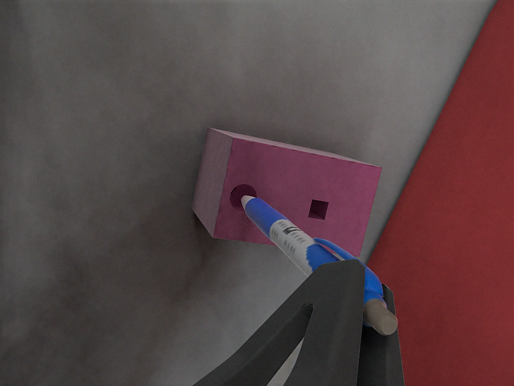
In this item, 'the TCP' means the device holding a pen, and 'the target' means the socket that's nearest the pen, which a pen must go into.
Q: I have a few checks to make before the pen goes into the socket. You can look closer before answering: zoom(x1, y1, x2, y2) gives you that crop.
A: zoom(180, 160, 280, 260)
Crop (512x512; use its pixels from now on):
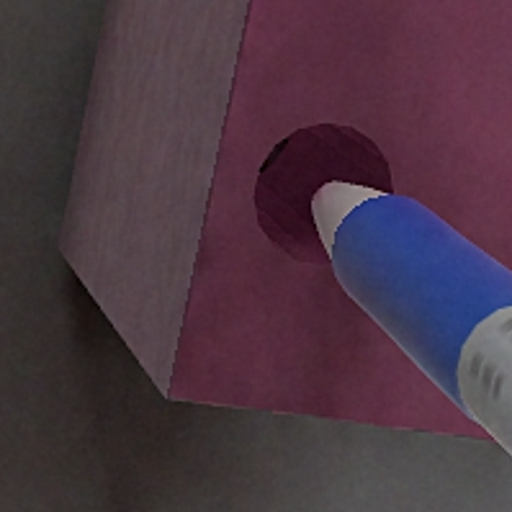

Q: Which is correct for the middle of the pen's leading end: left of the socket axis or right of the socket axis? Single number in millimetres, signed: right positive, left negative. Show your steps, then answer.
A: Leading end at (333, 203), socket at (323, 194)
Gap along the axis ≈ 3.5 mm
Pushed straight in, it lands at (323, 195)
Its miss has a component of 0.4 px left
Scale that way ≈ 10.01 px/mm
Offset = 0.4 / 10.01 = 0.0 mm
=> 0.0

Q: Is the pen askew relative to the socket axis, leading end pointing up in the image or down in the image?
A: down

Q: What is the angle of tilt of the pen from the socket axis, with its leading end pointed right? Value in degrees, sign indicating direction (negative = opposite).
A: 3
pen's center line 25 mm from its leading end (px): (399, 260)
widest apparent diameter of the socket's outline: 146 px
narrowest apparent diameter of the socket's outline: 134 px
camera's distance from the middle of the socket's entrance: 23.8 cm
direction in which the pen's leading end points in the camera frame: [-0.25, -0.18, 0.95]
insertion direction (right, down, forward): [-0.30, -0.21, 0.93]
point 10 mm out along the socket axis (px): (352, 217)
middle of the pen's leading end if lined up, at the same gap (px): (333, 202)
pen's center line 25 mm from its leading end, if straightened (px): (412, 267)
